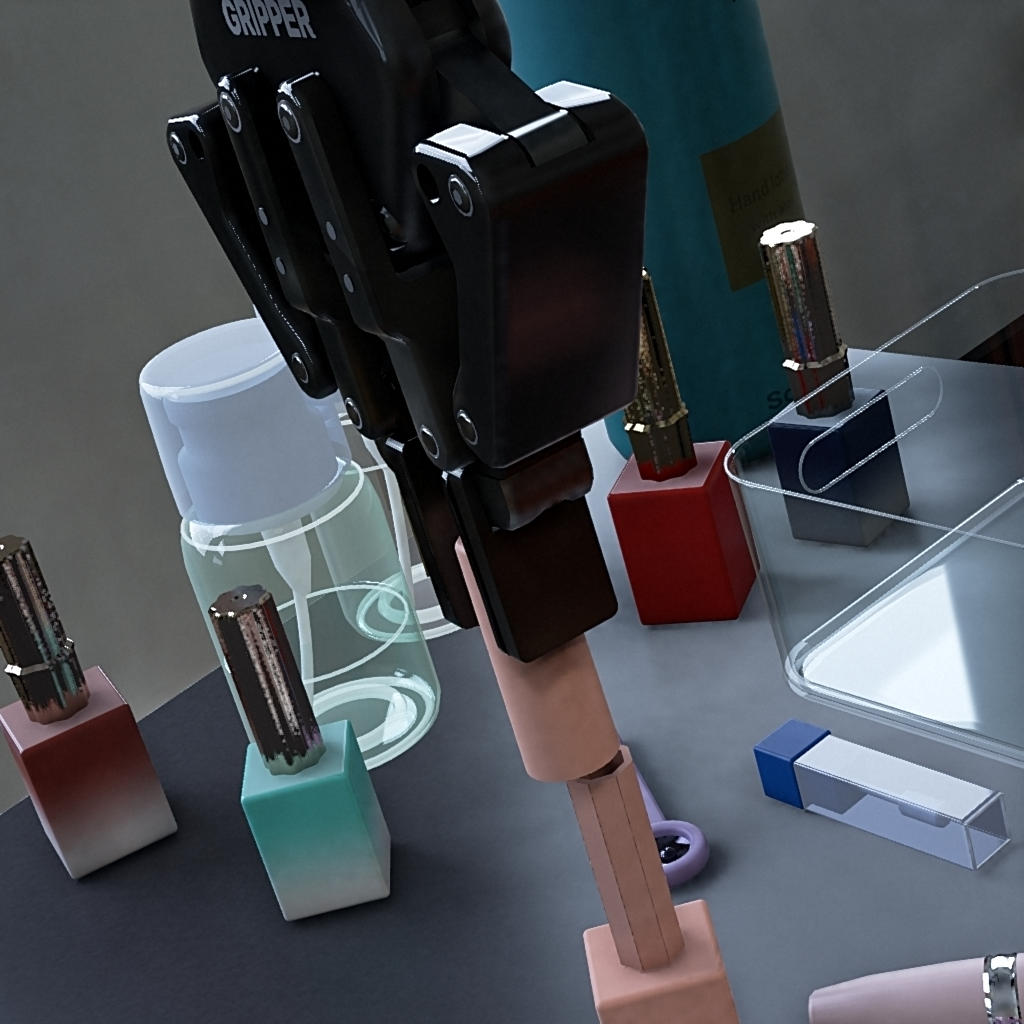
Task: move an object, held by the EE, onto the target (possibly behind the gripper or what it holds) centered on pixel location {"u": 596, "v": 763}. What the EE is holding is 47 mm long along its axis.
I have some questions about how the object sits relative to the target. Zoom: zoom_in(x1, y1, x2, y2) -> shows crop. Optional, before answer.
zoom_in(470, 630, 720, 880)
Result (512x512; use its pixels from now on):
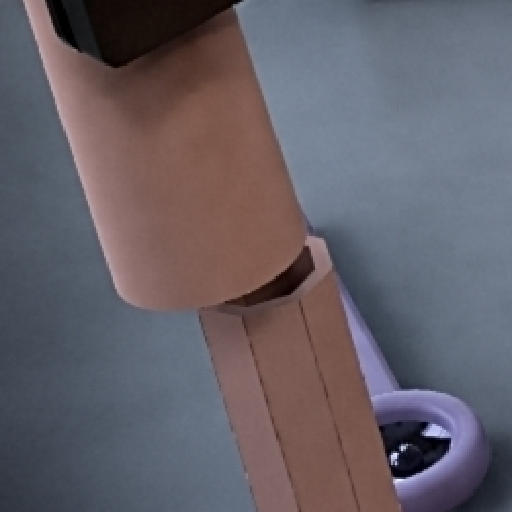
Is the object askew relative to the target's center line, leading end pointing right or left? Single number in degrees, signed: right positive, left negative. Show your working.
Leading end at (210, 256)
10 mm back along its center line: (179, 160)
If it were straight, that would be at (182, 163)
The difference has a component of 2.5 px left
At about 11.26 px/mm, that's 2.5 / 11.26 = 0.2 mm
Its top leans asin(0.2 / 10) = 1° that way, so its leading end points right
=> 1
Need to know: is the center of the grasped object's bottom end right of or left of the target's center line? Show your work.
Leading end at (210, 256), target at (259, 272)
Gap along the axis ≈ 4.5 mm
Pushed straight on, it lands at (222, 297)
Its miss has a component of 42.4 px left
Scale that way ≈ 11.07 px/mm
Offset = 42.4 / 11.07 = 3.8 mm
=> left
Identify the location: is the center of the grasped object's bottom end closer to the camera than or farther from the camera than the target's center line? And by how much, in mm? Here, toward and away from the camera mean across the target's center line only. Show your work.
Leading end at (210, 256), target at (259, 272)
Gap along the axis ≈ 4.5 mm
Pushed straight on, it lands at (222, 297)
Its miss has a component of 13.2 px closer to the camera
Scale that way ≈ 5.85 px/mm
Offset = 13.2 / 5.85 = 2.3 mm
=> closer, 2.3 mm
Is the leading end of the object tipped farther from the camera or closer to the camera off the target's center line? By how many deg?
closer, 3°
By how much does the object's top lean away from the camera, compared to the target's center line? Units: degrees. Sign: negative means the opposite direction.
3
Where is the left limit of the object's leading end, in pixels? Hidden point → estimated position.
(114, 286)
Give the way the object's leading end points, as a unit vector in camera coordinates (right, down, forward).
[0.28, 0.89, 0.37]
